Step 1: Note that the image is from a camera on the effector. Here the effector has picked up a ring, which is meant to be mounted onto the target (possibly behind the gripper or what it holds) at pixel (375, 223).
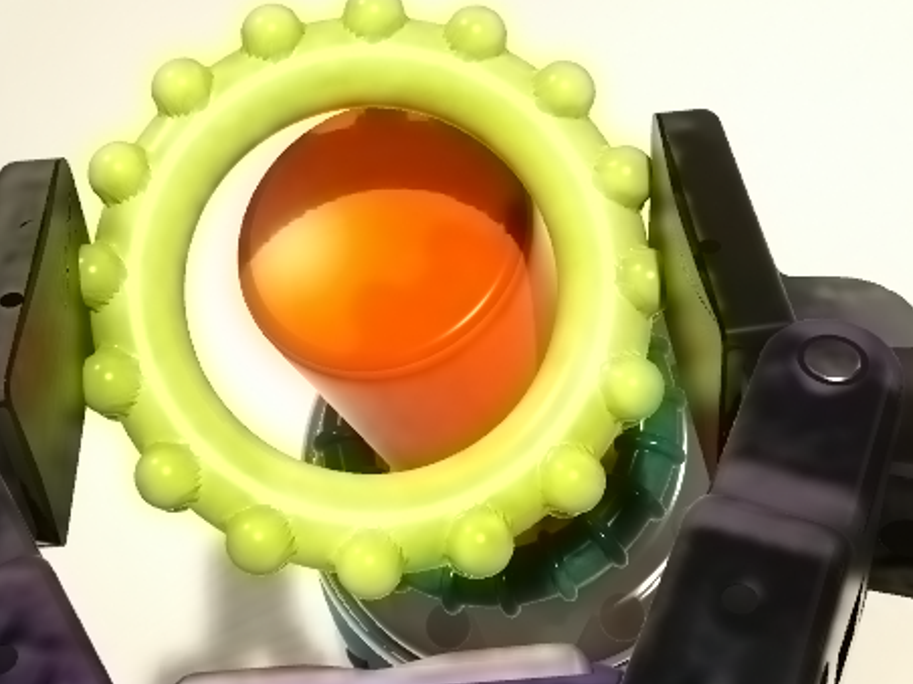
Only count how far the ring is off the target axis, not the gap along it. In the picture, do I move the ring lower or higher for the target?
Move it higher in the picture.
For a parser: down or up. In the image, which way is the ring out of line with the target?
down
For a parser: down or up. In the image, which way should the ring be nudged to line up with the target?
up
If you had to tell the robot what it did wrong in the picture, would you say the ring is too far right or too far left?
I'd say it's too far right.
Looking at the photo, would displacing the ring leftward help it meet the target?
Yes
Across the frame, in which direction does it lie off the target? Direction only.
right
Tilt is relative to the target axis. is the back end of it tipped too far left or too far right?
right
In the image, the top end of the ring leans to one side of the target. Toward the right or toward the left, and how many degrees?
Toward the right, 15°
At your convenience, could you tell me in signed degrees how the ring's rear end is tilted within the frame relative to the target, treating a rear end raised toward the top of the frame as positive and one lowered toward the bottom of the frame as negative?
-16°
